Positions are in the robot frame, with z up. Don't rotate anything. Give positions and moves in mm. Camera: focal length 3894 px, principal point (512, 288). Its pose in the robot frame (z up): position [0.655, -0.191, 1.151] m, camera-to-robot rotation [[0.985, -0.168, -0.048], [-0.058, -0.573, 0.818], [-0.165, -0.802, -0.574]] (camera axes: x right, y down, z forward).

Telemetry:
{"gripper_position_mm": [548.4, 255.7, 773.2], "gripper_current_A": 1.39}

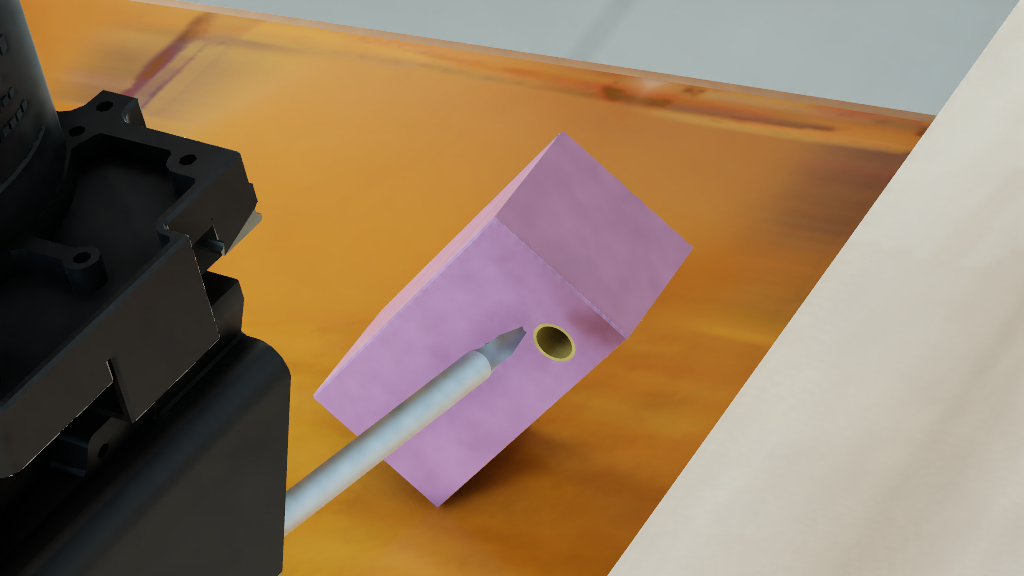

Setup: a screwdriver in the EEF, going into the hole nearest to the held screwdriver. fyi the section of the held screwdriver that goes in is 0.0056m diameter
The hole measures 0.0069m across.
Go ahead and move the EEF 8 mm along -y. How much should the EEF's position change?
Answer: [0.0, -8.0, 0.0]
